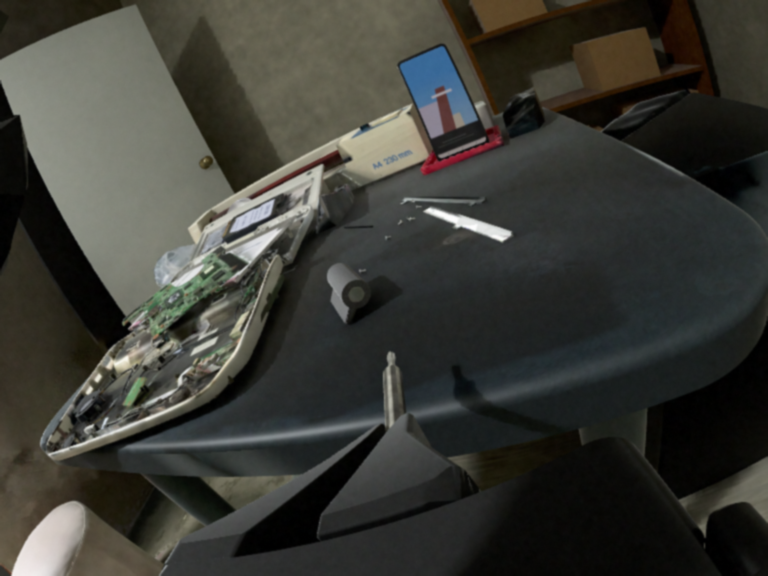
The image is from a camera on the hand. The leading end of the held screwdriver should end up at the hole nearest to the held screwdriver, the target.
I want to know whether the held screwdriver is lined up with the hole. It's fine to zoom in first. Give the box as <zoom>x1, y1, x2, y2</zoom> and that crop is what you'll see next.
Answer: <zoom>290, 240, 470, 420</zoom>
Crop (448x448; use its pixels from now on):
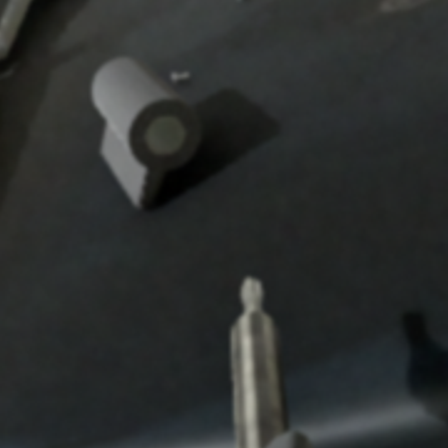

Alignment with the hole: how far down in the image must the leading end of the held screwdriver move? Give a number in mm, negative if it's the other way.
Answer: 3.0

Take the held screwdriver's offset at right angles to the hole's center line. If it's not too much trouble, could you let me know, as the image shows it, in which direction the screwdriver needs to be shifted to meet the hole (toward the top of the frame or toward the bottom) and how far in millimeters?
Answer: Toward the bottom of the frame, 3.0 mm

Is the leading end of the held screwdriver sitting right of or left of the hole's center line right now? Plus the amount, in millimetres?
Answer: Left, 9.1 mm

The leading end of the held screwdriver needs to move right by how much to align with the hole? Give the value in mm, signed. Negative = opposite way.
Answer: 9.1

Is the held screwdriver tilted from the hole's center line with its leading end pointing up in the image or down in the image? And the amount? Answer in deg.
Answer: Up, 5 degrees

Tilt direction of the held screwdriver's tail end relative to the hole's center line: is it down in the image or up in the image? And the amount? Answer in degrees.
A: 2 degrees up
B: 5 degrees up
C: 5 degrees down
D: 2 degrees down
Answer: C

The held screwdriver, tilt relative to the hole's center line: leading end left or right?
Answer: Right

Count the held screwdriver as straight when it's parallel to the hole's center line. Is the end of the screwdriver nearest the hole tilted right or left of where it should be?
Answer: right
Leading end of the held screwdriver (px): (250, 280)
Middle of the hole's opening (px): (165, 135)
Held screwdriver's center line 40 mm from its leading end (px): (263, 438)
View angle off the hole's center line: 23 degrees
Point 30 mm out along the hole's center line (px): (200, 175)
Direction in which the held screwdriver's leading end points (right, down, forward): [-0.03, -0.38, 0.93]
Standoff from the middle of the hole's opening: 88.1 mm
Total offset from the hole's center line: 9.6 mm
